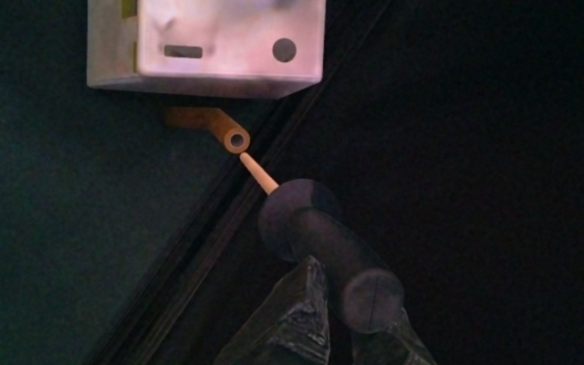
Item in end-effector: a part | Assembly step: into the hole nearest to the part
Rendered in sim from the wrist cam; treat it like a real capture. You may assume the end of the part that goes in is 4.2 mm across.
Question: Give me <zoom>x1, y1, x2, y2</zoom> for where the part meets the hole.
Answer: <zoom>190, 110, 290, 210</zoom>
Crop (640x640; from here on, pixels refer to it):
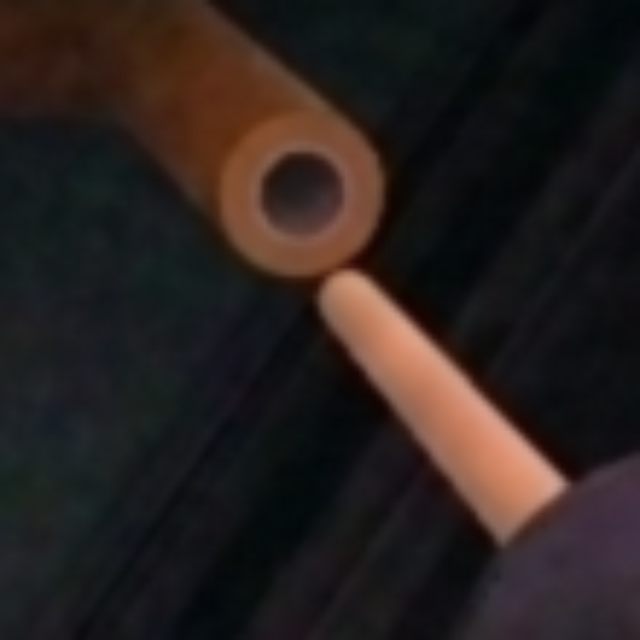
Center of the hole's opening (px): (302, 194)
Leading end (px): (344, 296)
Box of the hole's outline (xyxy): [259, 151, 344, 237]
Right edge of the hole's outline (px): (345, 191)
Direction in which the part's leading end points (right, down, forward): [-0.27, -0.26, 0.93]
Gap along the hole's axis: 10 mm
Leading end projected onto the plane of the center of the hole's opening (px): (309, 260)
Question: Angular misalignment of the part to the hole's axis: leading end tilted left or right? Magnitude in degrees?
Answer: 1° right
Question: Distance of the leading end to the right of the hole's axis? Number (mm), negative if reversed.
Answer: 0
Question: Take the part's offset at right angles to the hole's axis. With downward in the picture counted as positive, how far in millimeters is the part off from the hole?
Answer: +4 mm
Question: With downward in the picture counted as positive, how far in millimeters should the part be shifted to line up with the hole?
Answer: -4 mm
